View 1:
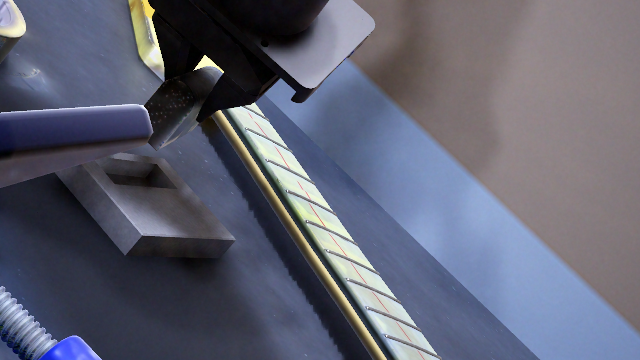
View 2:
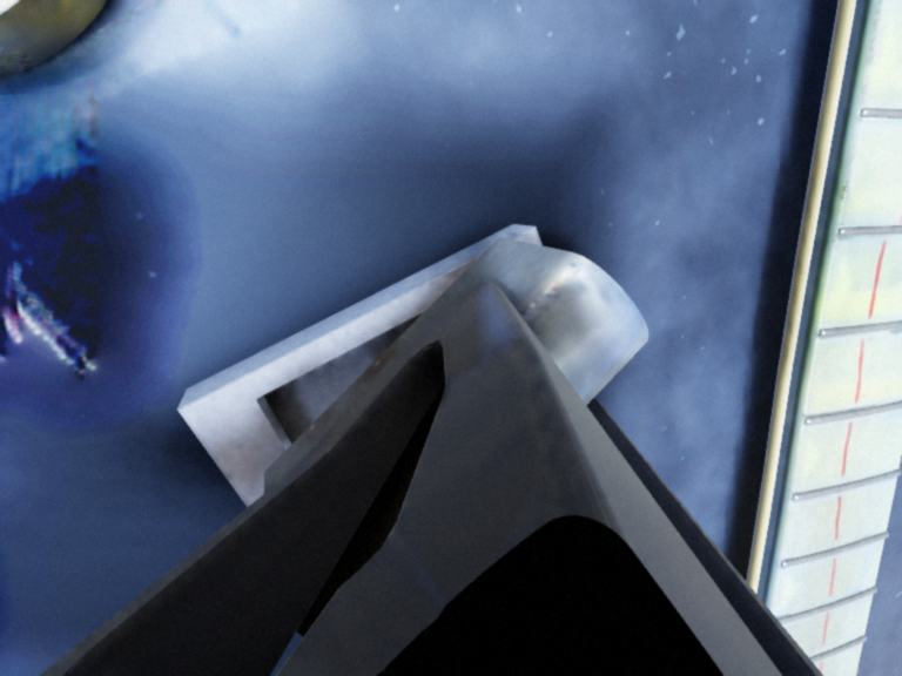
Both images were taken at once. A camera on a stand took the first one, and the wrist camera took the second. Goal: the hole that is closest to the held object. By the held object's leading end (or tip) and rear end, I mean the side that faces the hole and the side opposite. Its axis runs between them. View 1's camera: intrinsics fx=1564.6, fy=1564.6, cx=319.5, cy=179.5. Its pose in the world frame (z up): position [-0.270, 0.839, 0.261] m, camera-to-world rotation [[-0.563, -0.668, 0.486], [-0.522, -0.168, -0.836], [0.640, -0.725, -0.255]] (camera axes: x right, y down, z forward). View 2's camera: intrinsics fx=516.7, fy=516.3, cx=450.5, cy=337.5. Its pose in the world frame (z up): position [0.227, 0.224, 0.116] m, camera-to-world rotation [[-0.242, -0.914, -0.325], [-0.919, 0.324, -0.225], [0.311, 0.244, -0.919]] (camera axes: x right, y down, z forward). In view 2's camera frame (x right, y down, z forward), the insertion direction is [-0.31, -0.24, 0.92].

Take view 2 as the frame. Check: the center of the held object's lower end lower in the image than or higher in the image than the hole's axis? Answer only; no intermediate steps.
Higher
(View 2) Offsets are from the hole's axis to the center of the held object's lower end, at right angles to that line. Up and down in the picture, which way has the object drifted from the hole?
Up
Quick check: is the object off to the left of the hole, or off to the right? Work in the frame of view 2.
It's off to the left.
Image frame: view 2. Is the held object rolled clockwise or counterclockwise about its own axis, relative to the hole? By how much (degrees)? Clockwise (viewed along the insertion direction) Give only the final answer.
18° counterclockwise
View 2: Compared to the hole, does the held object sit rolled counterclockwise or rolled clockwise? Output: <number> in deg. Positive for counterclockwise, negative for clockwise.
18
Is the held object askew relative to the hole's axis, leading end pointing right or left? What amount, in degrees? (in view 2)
0°
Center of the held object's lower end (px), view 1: (161, 128)
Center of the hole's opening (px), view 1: (136, 173)
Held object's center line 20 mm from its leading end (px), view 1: (185, 100)
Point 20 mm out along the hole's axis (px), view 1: (160, 145)
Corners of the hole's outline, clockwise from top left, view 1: (89, 155), (156, 164), (180, 190), (114, 184)
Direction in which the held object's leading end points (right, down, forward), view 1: [-0.64, 0.72, 0.27]
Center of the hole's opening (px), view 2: (396, 371)
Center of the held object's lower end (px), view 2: (415, 385)
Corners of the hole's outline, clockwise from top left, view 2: (252, 400), (492, 275), (520, 346), (297, 469)
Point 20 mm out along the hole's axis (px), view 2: (416, 400)
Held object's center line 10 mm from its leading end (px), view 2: (429, 404)
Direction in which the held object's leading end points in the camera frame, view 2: [-0.31, -0.26, 0.92]
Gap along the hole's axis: 26.4 mm
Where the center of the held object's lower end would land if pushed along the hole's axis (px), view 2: (389, 350)
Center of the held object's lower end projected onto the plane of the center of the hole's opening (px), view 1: (130, 166)
